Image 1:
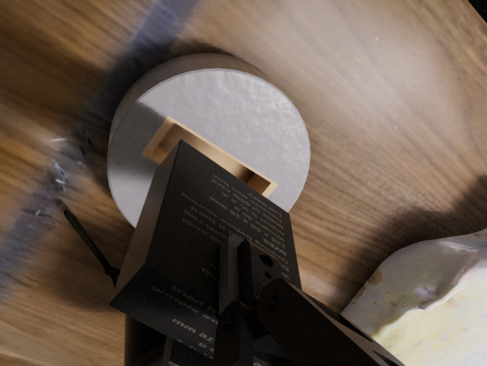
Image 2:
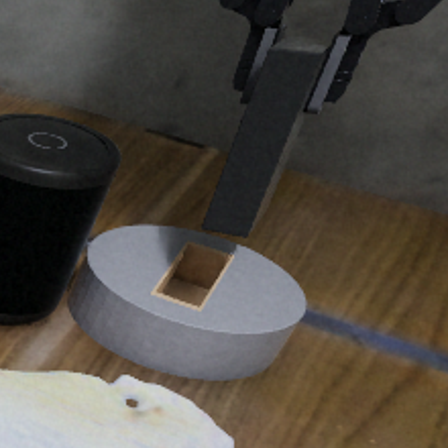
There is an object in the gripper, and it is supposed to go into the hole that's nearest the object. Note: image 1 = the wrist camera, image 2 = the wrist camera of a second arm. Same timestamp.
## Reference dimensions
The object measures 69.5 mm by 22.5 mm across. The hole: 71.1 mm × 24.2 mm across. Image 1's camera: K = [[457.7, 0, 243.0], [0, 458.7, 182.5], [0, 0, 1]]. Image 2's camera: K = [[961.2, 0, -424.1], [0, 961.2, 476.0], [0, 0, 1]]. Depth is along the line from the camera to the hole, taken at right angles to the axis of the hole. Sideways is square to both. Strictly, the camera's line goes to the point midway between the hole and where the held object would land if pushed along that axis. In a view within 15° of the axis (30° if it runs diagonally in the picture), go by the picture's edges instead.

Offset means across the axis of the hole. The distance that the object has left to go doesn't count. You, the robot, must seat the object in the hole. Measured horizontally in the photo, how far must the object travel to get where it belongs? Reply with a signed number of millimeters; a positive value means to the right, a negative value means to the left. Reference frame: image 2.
-5 mm
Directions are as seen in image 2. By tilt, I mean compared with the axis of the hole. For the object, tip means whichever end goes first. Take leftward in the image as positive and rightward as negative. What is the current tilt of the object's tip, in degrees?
-6.9°
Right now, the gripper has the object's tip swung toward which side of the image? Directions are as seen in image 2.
Right
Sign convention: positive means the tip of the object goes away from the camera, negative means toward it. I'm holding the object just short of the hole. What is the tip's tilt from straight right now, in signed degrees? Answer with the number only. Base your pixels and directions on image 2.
-9.5
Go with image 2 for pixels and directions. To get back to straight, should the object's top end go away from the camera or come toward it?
Toward
